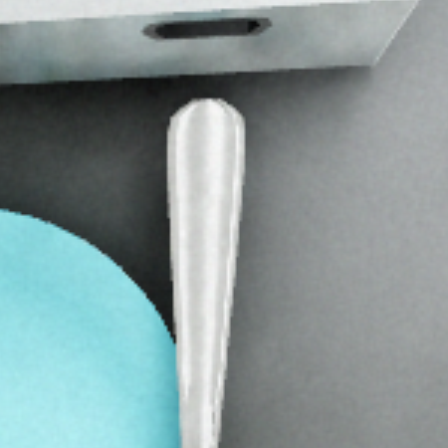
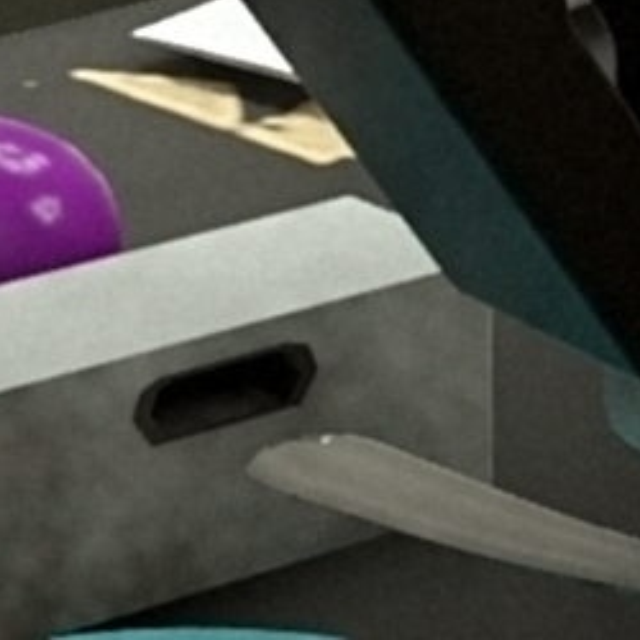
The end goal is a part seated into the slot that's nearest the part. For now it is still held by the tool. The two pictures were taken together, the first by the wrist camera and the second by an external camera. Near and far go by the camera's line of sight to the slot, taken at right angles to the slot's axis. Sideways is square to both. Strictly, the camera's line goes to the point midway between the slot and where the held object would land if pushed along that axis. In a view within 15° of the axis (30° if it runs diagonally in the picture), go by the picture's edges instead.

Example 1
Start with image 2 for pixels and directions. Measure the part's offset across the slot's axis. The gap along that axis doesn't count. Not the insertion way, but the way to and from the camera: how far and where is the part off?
1.9 mm too far from the camera

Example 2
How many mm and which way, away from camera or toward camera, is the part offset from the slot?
1.9 mm away from the camera.

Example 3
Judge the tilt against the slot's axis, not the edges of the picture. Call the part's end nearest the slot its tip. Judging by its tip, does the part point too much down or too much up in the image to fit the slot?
down

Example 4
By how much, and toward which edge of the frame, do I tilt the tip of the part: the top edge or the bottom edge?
4° toward the top edge

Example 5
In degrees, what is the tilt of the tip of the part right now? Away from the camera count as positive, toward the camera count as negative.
+4°

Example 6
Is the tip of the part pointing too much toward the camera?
No

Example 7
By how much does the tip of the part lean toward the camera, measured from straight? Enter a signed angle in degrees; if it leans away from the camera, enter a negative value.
-4°

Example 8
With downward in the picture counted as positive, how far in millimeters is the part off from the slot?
+2.6 mm
